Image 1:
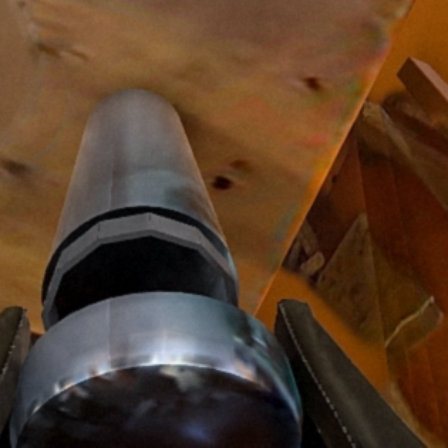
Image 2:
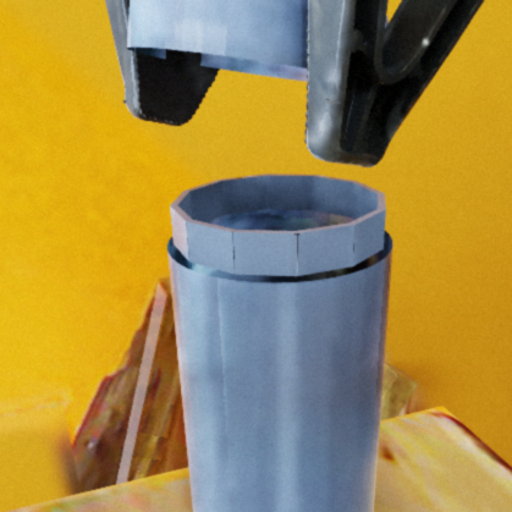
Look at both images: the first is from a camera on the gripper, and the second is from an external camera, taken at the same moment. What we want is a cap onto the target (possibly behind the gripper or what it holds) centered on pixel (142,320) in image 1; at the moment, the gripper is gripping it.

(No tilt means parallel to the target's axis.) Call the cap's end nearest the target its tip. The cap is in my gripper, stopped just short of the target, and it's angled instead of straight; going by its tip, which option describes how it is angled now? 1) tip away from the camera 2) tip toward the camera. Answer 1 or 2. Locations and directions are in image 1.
2
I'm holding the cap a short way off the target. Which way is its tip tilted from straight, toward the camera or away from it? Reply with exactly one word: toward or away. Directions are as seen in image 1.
toward
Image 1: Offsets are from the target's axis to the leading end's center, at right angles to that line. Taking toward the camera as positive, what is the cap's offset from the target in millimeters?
4 mm
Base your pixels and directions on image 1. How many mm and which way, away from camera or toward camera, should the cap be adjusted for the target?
4 mm away from the camera.
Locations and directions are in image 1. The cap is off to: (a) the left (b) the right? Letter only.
b
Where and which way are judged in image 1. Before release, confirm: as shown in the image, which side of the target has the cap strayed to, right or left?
Right
